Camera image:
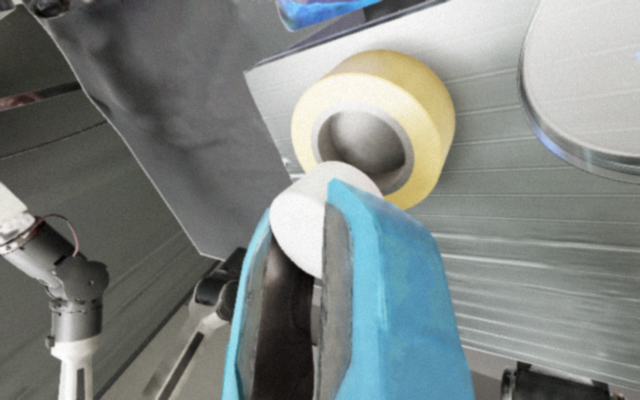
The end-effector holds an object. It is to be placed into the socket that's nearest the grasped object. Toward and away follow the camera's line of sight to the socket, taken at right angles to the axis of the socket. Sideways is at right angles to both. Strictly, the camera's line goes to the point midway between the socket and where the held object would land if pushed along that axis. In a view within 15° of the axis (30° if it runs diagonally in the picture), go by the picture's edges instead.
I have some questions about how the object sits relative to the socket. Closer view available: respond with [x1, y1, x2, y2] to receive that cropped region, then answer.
[230, 20, 490, 280]
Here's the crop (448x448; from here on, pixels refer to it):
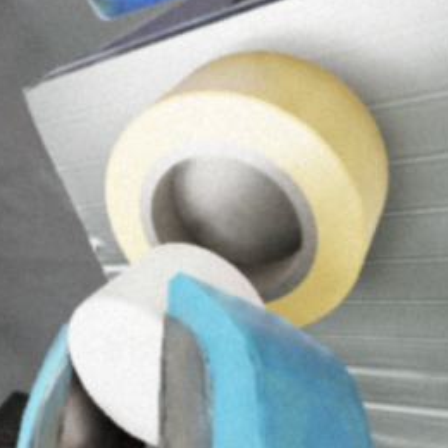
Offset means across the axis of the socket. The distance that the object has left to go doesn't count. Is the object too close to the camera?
No.
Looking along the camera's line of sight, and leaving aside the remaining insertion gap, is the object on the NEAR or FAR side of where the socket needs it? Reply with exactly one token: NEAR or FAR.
FAR
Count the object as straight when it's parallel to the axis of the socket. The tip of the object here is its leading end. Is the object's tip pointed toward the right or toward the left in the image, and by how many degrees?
Toward the right, 10.7°
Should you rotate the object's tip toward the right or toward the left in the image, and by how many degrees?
Toward the left, 10.7°
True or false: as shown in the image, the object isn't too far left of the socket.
True
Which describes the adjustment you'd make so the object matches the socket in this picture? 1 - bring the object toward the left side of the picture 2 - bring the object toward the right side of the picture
1
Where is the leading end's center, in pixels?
(196, 319)
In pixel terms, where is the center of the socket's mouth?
(222, 230)
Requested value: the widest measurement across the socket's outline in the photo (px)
162
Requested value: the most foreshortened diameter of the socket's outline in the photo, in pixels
128
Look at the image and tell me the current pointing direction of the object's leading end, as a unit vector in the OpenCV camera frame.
[0.58, -0.48, 0.66]
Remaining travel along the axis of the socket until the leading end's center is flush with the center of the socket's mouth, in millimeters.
26.1 mm
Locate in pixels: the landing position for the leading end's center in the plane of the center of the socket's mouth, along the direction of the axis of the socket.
(235, 259)
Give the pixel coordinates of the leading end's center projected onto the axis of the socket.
(181, 288)
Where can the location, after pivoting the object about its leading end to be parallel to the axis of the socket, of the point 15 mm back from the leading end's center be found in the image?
(170, 361)
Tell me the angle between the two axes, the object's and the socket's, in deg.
11.0
